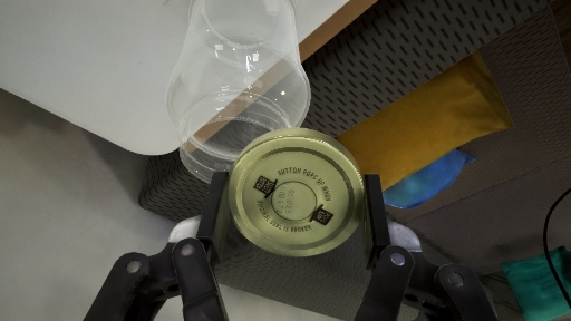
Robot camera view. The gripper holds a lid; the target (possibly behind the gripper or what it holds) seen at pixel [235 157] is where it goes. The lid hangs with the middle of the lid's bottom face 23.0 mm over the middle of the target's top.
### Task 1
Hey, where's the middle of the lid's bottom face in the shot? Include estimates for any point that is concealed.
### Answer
x=295, y=190
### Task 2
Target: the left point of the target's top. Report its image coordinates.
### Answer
x=179, y=158
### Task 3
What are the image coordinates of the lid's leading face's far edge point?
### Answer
x=289, y=244
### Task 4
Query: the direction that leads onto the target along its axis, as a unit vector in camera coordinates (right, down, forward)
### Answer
[-0.05, -0.76, 0.65]
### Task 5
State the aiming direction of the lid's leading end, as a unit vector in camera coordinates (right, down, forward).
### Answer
[0.08, -0.40, 0.91]
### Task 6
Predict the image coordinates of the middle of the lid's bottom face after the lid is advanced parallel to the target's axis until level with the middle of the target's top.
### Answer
x=292, y=155
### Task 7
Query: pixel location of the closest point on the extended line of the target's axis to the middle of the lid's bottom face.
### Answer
x=233, y=192
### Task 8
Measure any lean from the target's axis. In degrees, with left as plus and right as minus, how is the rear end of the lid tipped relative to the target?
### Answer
+8.4°
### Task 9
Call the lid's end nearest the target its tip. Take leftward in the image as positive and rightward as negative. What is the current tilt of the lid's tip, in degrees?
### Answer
-8.4°
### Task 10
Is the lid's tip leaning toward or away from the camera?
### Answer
It's leaning away from the camera.
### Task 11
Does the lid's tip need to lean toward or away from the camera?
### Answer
It needs to lean toward the camera.
